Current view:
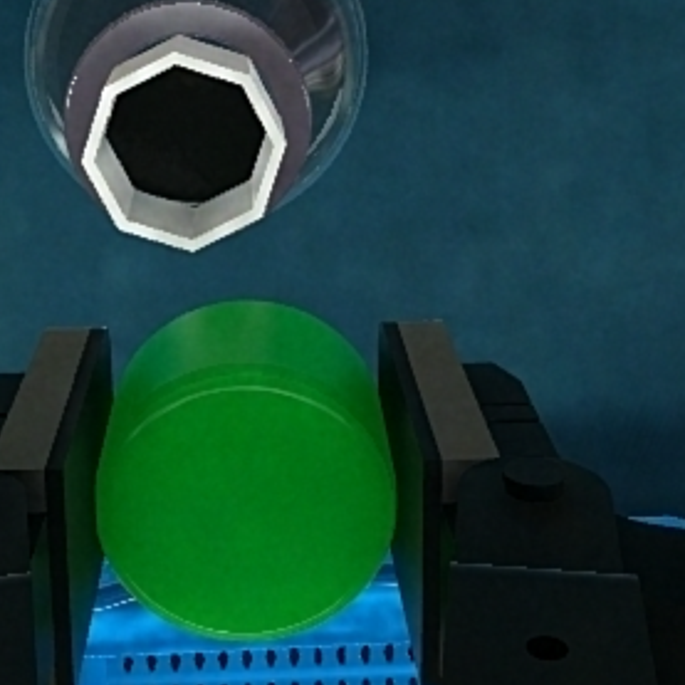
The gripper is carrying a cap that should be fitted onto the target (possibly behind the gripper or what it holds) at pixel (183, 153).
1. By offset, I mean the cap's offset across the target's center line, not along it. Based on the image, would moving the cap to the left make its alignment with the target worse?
No
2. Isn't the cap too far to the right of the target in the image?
Yes
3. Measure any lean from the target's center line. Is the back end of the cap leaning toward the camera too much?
No
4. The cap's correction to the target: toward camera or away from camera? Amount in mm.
Toward camera, 27 mm.
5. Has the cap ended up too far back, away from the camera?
Yes
